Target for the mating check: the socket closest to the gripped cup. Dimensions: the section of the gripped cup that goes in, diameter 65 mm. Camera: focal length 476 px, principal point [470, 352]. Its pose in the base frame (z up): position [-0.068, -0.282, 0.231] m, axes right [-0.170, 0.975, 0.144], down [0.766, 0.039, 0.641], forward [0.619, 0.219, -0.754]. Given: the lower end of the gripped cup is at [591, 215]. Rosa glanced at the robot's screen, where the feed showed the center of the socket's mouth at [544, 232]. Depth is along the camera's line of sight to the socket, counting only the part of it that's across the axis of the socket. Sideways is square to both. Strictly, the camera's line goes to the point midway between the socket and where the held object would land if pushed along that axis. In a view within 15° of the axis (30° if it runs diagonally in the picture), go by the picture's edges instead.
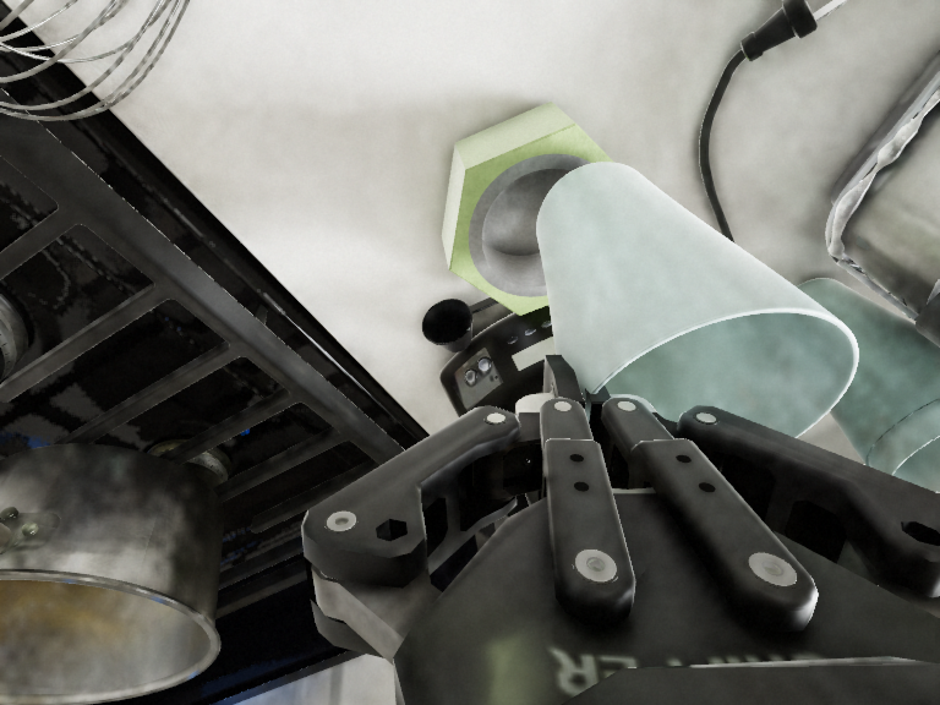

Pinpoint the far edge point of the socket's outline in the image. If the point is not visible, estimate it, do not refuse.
[574, 273]
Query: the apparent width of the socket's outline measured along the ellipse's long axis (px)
132 px
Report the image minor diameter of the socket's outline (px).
110 px
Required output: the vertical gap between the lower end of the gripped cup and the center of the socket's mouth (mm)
11.1 mm
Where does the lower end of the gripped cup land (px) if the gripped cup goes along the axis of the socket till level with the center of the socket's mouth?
[584, 206]
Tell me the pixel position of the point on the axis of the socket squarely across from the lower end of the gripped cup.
[549, 242]
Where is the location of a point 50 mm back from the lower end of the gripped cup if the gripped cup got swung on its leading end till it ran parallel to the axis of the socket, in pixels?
[630, 264]
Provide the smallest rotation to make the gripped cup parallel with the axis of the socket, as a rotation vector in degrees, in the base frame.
[-1, -5, 0]
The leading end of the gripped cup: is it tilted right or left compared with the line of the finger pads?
Left
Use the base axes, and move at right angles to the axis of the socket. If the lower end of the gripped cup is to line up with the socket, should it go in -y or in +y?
-y
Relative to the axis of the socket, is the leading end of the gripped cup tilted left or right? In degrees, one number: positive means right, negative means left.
4
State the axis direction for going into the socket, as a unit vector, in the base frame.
[0.00, 0.00, -1.00]
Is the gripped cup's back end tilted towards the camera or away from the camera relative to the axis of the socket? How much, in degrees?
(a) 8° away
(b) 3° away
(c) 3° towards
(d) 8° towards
b
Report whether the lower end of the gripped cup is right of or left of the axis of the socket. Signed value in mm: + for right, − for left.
24.2
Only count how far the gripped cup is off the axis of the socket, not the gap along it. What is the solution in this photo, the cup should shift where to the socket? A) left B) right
A
